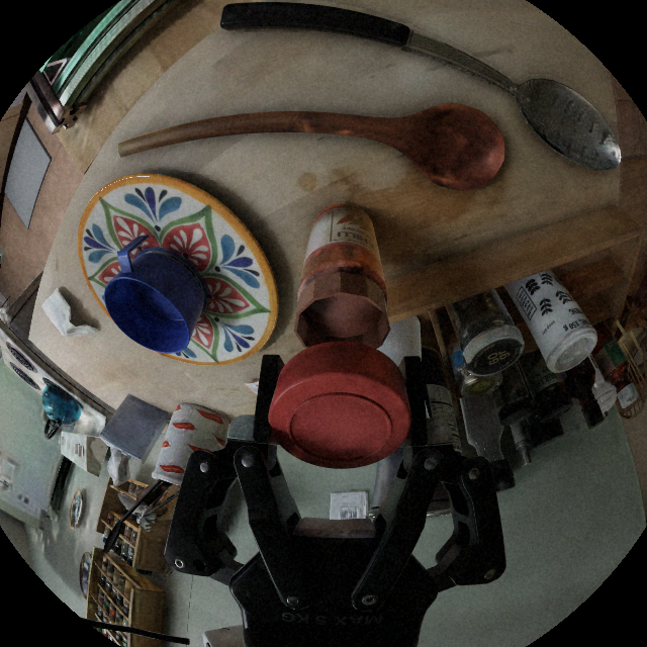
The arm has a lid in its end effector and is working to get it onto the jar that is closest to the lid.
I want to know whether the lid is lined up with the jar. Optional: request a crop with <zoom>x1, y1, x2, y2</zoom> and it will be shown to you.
<zoom>220, 270, 440, 490</zoom>
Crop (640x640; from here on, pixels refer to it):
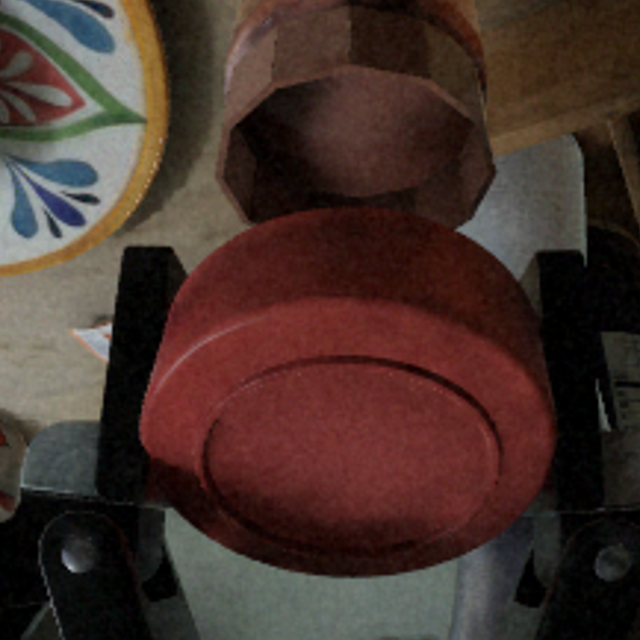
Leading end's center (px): [351, 370]
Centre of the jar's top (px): [354, 175]
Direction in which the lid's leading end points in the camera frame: [0.08, -0.43, 0.90]
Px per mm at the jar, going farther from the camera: 3.9
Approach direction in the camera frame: [0.06, -0.71, 0.70]
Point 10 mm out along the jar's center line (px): [354, 219]
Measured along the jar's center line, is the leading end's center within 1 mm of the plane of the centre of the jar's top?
No
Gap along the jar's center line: 37.2 mm
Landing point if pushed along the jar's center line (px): [354, 185]
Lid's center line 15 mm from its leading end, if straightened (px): [349, 463]
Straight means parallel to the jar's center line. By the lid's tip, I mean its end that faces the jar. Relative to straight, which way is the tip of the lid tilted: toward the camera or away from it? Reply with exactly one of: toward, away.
away
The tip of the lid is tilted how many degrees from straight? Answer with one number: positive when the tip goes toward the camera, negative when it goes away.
-20°
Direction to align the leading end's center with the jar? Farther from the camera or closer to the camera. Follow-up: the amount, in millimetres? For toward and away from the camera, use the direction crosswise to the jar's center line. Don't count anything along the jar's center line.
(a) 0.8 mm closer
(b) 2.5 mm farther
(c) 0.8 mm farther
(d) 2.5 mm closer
d
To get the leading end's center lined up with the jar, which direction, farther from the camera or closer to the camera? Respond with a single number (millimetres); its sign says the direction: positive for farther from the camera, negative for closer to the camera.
-2.5
